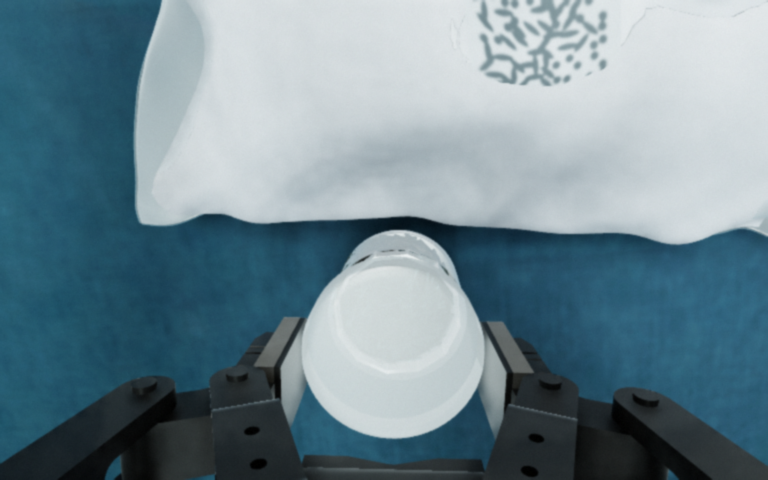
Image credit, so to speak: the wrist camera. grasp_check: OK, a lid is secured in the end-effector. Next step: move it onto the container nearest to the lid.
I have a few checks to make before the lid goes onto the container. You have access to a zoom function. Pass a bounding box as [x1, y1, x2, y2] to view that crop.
[210, 160, 530, 480]
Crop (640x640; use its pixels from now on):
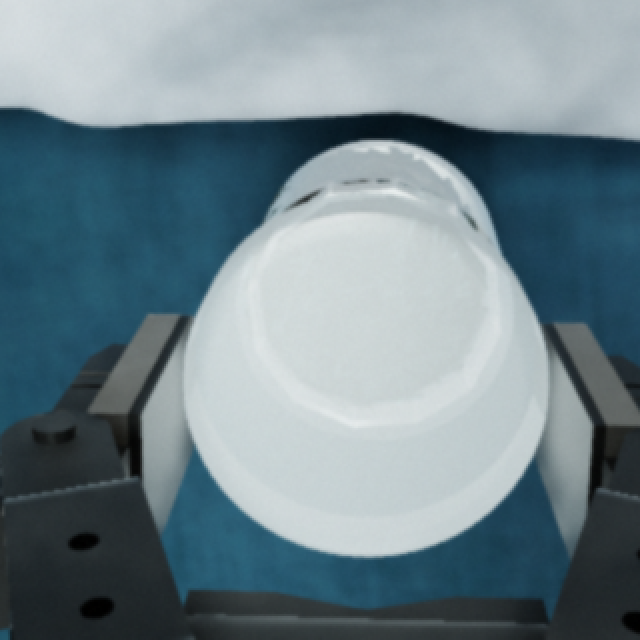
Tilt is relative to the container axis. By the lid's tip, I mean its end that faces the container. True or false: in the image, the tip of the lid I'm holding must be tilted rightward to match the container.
True
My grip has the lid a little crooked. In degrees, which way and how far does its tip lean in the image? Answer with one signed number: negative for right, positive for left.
1.7°
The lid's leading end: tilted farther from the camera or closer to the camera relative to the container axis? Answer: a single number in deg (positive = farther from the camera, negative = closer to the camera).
3.2
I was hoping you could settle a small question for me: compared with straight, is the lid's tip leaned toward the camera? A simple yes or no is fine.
No
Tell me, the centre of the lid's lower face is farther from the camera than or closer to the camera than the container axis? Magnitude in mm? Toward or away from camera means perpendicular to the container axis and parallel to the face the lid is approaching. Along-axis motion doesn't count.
closer, 3.1 mm
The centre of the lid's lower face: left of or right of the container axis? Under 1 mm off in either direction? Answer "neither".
neither
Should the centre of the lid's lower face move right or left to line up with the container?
right
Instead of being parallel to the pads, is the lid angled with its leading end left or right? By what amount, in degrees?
right, 0.2°
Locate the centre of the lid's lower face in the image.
[365, 359]
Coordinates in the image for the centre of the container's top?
[373, 311]
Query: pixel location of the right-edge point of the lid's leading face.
[536, 373]
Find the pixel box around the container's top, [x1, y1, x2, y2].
[250, 191, 499, 425]
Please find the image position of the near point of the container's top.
[384, 188]
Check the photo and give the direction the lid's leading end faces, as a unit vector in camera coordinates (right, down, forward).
[0.02, -0.17, 0.98]
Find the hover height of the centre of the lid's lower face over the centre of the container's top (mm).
27.9 mm
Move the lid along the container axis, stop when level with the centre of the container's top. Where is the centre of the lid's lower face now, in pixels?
[371, 296]
